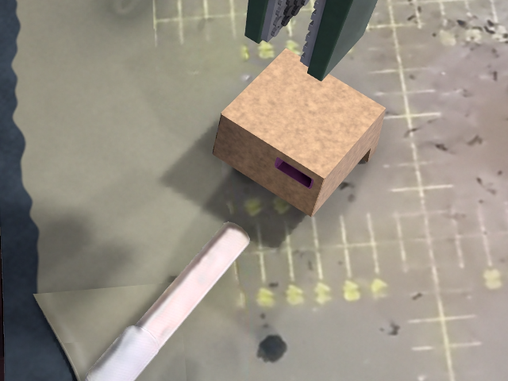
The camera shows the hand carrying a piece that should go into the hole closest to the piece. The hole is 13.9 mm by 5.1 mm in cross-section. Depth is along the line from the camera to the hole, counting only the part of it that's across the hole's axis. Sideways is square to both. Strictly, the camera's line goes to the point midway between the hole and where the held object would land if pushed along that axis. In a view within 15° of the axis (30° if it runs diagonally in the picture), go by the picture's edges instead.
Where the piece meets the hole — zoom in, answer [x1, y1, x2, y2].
[100, 110, 320, 330]
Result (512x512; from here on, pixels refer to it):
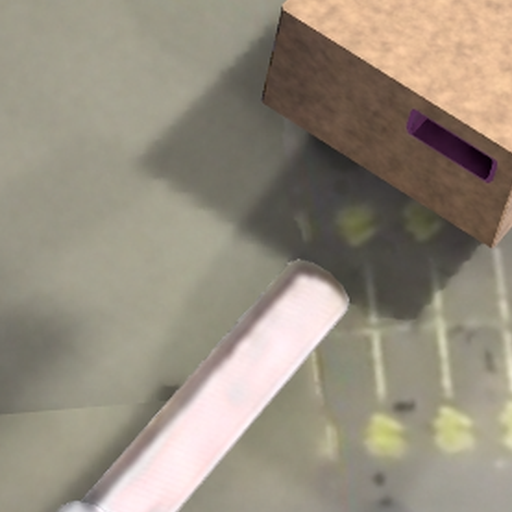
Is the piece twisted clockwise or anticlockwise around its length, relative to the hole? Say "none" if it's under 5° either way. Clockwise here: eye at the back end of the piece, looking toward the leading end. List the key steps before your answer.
Across its leading end, its midline runs from (302, 254) to (353, 294)
Matched to the hole, that would run from (301, 257) to (354, 291)
So it's rolled about 10° clockwise
So: clockwise
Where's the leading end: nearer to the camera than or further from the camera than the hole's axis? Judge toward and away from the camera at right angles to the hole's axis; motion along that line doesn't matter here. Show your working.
Leading end at (328, 274), hole at (451, 146)
Gap along the axis ≈ 25.1 mm
Pushed straight in, it lands at (420, 172)
Its miss has a component of 40.4 px further from the camera
Scale that way ≈ 4.03 px/mm
Offset = 40.4 / 4.03 = 10.0 mm
So: further
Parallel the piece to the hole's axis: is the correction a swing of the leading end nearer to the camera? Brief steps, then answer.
If it were straight, the piece would be seen about 56° from end-on
It's seen about 58° from end-on
Its back end leans 58 - 56 = 2° further from the camera, so its leading end points nearer to the camera
So: no
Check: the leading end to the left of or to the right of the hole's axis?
left
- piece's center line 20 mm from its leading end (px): (250, 365)
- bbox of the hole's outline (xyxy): [409, 111, 493, 181]
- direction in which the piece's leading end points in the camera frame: [0.55, -0.63, 0.55]
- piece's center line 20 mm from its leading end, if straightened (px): (250, 361)
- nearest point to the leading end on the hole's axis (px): (358, 249)
